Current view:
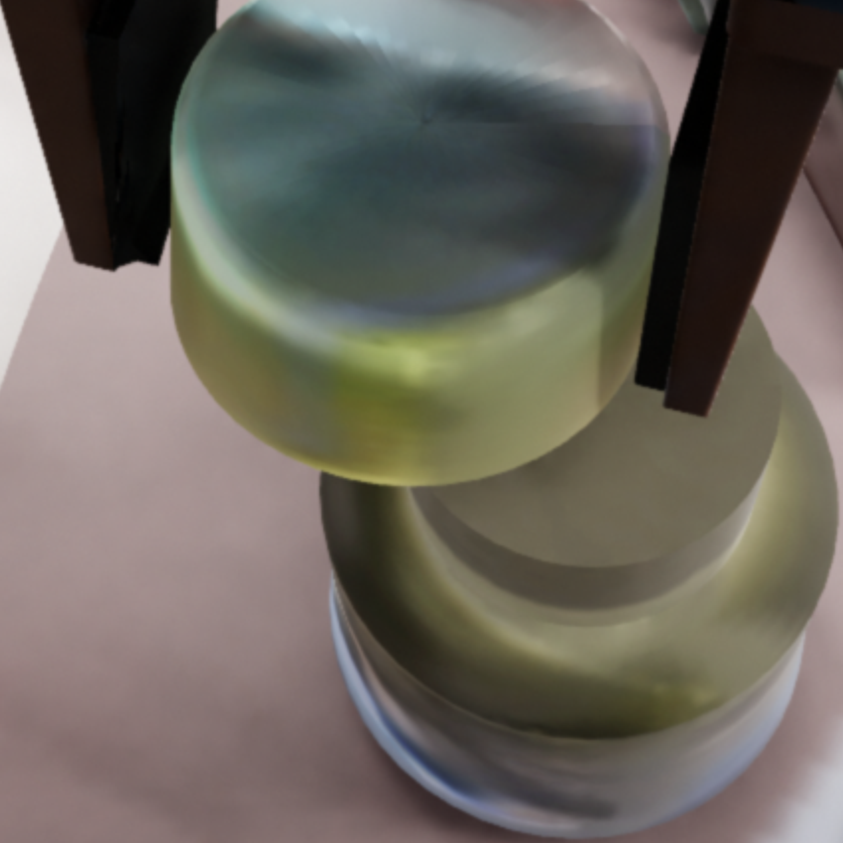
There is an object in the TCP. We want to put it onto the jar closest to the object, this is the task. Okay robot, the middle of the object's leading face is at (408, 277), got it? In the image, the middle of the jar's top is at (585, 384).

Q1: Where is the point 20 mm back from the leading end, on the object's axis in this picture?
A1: (417, 143)

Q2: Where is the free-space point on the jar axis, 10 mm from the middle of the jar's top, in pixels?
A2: (589, 345)

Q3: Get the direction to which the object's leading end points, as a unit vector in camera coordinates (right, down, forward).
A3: [0.02, 0.57, 0.82]

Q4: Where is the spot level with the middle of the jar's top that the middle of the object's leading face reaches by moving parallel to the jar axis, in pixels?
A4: (411, 317)

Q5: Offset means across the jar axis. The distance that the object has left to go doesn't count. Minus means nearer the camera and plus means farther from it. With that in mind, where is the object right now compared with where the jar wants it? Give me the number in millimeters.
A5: +7 mm

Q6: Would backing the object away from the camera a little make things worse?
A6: Yes

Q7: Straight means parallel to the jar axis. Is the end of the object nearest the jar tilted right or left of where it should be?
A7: left

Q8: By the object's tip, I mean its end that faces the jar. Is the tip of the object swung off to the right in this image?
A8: No.

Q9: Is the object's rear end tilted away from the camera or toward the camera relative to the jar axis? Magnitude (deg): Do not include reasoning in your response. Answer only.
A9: away, 14°

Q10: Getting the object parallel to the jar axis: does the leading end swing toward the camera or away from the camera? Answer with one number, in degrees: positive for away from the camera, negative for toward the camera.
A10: 14
